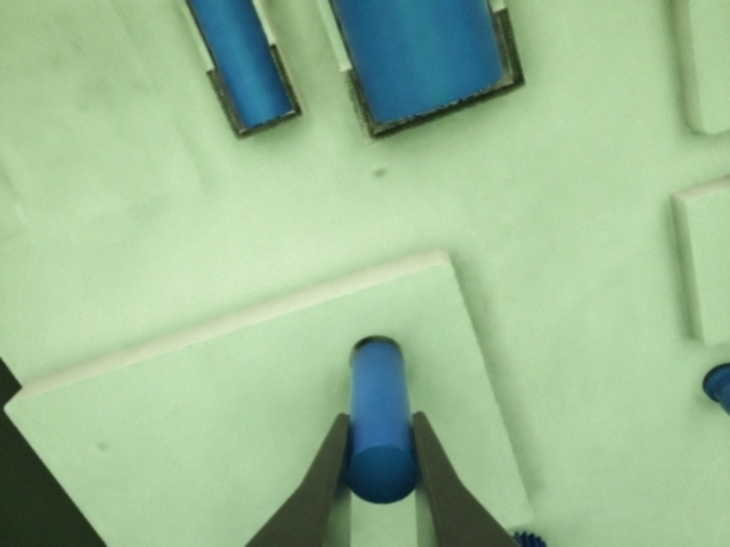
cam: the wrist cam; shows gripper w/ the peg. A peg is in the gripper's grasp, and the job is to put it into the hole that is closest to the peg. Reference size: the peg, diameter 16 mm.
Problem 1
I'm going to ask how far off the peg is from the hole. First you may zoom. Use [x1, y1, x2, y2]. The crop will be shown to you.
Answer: [280, 290, 520, 530]
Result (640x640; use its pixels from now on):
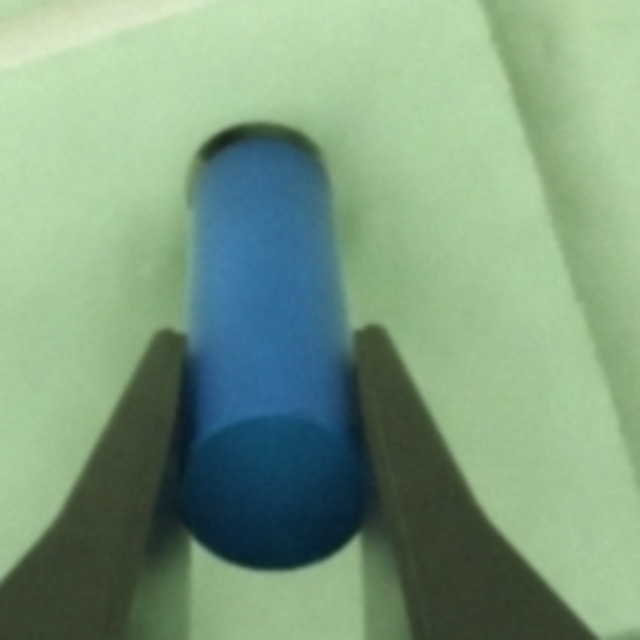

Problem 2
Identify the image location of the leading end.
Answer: (262, 199)

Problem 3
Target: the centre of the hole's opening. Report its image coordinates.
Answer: (259, 187)

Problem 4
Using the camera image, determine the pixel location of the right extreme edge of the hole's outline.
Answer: (333, 186)

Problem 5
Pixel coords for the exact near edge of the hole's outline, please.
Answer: (258, 122)

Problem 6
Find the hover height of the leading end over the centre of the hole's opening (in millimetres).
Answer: 1.9 mm

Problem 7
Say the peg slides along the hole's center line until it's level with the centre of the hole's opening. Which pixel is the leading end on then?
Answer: (262, 189)

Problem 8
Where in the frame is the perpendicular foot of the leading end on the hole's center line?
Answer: (259, 196)

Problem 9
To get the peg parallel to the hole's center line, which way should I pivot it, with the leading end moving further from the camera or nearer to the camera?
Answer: nearer

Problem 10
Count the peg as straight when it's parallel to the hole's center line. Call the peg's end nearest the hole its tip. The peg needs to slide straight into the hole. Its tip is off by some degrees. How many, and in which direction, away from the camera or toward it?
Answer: 5 degrees, away from the camera.

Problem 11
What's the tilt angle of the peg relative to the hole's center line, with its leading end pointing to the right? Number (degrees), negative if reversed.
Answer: -1
